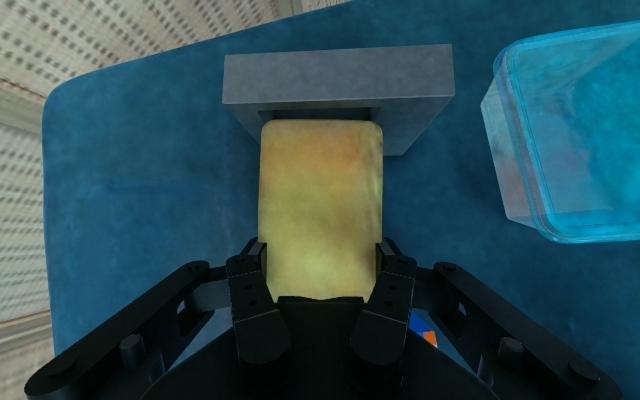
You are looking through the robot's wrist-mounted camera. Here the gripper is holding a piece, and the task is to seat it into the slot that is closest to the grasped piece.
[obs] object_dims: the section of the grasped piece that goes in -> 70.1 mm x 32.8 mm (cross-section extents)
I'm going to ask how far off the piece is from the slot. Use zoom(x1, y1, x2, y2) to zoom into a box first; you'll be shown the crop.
zoom(180, 30, 480, 330)
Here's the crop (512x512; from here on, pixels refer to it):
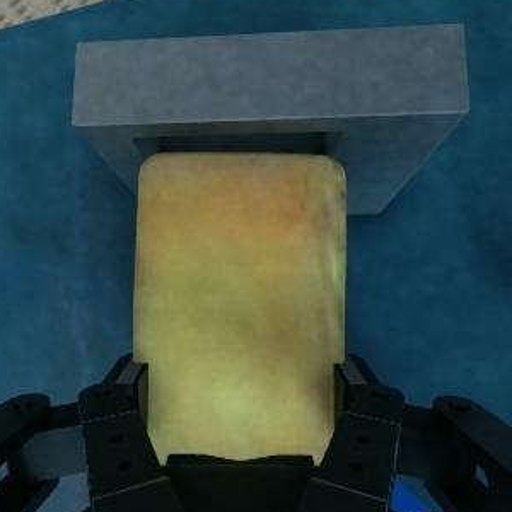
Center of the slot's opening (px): (237, 157)
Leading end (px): (240, 168)
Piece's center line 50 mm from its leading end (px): (239, 302)
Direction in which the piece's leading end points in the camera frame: [0.01, -1.00, 0.07]
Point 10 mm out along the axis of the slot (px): (237, 183)
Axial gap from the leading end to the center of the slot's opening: 4 mm
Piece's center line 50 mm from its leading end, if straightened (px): (240, 301)
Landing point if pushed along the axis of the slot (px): (240, 157)
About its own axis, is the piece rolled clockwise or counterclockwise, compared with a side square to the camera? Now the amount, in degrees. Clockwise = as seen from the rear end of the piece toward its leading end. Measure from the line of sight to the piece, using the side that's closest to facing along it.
0°
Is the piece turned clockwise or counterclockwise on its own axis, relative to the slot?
Clockwise
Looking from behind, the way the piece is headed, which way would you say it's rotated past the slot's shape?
Clockwise.
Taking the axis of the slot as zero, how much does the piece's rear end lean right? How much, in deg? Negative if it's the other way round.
0
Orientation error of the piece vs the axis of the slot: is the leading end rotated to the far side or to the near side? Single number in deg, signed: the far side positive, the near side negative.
-4
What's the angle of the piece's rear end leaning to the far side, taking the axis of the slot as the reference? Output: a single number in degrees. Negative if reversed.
4
